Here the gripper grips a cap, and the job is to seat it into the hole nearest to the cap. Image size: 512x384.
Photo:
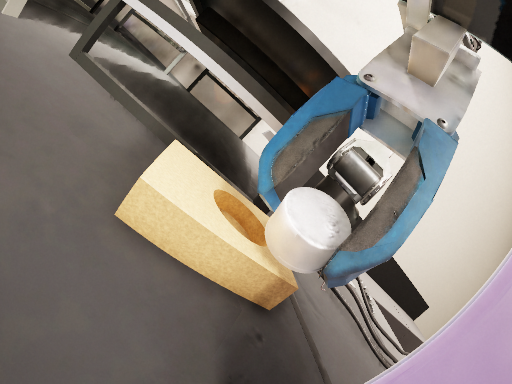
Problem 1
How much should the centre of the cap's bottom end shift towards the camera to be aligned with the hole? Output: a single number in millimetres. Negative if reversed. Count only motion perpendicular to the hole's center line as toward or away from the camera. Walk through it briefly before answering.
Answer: Leading end at (298, 240), hole at (242, 216)
Gap along the axis ≈ 14.1 mm
Pushed straight in, it lands at (280, 256)
Its miss has a component of 0.9 px further from the camera
Scale that way ≈ 0.54 px/mm
Offset = 0.9 / 0.54 = 1.7 mm
=> 1.7
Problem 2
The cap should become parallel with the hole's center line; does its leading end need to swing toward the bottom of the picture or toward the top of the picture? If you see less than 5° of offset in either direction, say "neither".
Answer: up
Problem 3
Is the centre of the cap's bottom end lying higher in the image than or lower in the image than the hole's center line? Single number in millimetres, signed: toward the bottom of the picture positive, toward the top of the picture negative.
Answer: 31.2
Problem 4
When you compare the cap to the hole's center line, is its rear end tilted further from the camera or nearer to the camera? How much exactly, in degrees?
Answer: nearer, 34°
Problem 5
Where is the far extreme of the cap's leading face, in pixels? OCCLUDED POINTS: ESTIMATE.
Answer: (311, 220)
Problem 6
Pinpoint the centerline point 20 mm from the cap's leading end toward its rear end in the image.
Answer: (317, 219)
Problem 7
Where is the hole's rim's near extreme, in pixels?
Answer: (229, 222)
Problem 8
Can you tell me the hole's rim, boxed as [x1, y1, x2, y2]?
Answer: [213, 189, 269, 246]
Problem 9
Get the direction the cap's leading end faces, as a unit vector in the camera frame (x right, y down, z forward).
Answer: [-0.33, 0.66, 0.68]
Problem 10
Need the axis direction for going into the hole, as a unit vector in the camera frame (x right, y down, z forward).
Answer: [-0.70, 0.69, 0.19]
